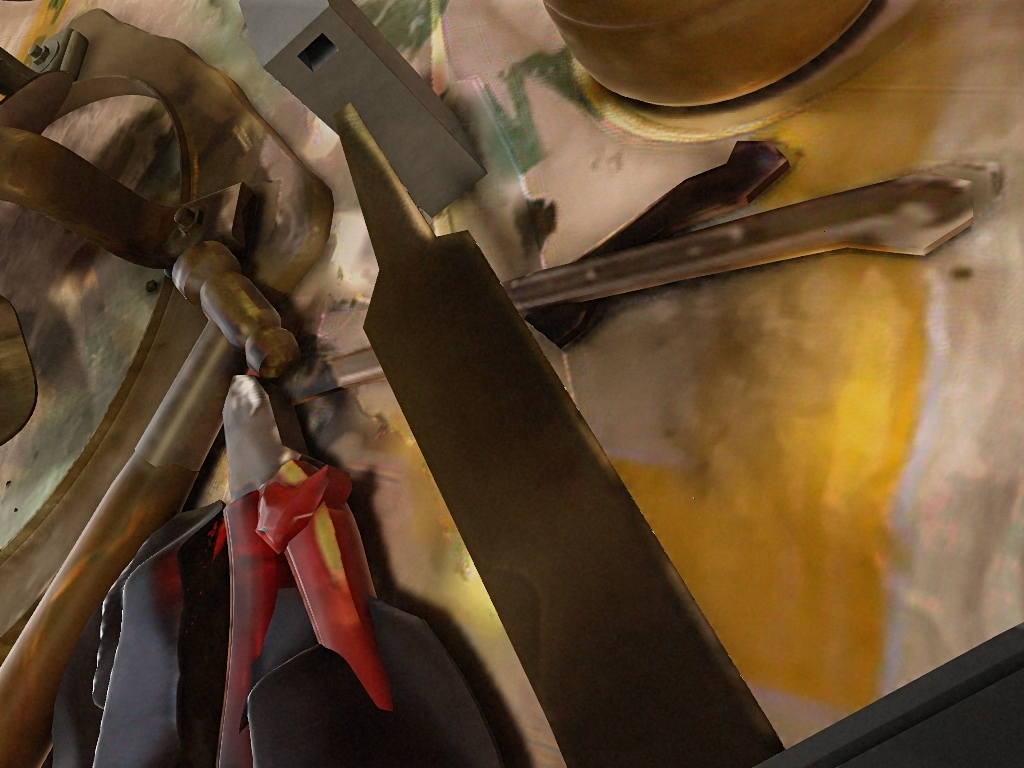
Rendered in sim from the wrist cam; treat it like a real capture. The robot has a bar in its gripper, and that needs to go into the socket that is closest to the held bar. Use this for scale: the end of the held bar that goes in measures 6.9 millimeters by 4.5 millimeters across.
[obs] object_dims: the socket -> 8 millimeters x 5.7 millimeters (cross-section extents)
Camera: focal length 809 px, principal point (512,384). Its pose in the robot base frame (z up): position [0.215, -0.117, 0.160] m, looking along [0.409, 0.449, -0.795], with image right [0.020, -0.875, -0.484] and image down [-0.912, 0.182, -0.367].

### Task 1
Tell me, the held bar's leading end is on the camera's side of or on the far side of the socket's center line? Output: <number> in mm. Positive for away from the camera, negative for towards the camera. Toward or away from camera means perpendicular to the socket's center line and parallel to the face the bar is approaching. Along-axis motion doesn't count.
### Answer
5
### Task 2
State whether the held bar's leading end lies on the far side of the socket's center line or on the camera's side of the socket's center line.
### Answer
far side
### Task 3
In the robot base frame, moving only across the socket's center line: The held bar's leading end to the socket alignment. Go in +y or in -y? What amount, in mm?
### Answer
-y, 1 mm
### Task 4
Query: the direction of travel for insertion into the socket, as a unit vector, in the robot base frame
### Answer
[0.90, 0.43, 0.00]
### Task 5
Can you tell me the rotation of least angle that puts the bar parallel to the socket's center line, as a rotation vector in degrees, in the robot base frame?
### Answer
[0, 0, -1]
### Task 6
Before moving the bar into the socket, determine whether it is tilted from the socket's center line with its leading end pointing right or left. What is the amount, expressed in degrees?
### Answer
left, 1 deg
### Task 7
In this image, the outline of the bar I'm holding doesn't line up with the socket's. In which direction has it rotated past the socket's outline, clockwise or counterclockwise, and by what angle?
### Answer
Clockwise, 10°.
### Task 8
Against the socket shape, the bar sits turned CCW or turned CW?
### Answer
CW
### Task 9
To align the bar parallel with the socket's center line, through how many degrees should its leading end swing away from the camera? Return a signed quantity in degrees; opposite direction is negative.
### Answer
-1
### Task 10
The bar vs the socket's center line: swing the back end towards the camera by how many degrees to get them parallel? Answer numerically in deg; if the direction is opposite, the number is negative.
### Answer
-1
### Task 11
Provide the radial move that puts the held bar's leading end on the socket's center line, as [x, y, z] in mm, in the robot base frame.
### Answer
[0.6, -1.2, 4.5]
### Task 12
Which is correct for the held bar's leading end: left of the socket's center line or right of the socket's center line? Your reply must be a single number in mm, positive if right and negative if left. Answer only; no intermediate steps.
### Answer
0
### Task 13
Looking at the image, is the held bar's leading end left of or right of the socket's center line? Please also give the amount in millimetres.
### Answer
0 mm
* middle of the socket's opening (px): (318,53)
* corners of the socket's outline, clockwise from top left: (296,56), (322,32), (339,49), (313,72)
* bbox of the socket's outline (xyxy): [296, 32, 339, 72]
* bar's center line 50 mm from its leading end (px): (414,262)
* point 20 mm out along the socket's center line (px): (338,101)
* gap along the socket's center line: 19 mm
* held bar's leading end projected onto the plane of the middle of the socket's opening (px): (326,70)
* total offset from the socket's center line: 5 mm
